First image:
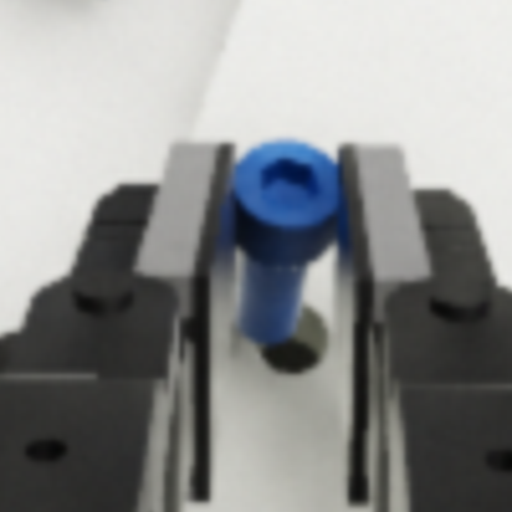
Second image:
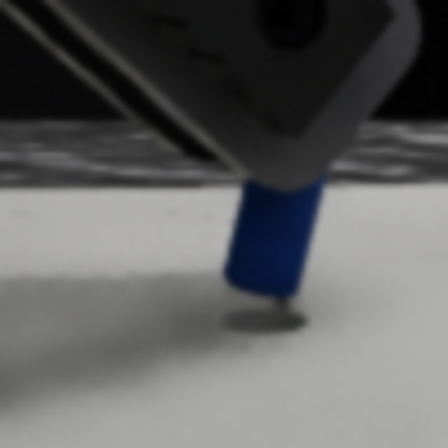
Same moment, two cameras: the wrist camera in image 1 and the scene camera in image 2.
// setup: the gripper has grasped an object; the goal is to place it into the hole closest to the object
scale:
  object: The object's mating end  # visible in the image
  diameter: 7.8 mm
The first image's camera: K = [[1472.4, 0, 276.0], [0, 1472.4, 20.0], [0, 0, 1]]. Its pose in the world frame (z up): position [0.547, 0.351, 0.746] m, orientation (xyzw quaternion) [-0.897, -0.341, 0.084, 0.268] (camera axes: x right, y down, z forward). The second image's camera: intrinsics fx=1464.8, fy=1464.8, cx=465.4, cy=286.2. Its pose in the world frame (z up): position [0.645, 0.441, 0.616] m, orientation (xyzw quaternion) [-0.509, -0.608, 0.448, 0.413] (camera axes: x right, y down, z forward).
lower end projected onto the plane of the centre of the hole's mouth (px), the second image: (259, 309)
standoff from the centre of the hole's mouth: 2.3 mm
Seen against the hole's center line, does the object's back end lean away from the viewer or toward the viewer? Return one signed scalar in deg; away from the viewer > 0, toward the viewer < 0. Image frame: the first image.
12
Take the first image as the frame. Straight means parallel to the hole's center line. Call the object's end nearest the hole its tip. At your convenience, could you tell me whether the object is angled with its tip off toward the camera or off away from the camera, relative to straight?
Toward
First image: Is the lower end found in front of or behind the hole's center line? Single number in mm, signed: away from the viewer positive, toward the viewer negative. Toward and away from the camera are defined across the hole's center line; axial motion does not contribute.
1.0
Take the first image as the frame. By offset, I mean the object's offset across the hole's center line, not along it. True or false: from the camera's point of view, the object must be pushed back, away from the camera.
False
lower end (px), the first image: (265, 319)
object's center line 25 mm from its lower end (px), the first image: (287, 191)
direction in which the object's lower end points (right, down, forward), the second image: [-0.26, 0.95, 0.19]
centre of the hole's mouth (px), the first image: (292, 337)
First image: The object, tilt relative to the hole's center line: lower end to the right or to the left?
left
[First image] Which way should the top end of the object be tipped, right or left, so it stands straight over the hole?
It should be tipped left.
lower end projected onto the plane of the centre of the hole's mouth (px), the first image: (265, 326)
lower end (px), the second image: (259, 287)
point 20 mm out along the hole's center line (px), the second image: (263, 116)
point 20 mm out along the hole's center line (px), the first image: (299, 272)
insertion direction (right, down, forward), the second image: [-0.05, 0.97, 0.26]
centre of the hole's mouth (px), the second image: (261, 319)
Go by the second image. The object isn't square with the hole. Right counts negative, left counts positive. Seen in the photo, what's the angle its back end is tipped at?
-13°
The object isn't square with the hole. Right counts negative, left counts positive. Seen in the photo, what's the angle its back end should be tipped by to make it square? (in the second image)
13°
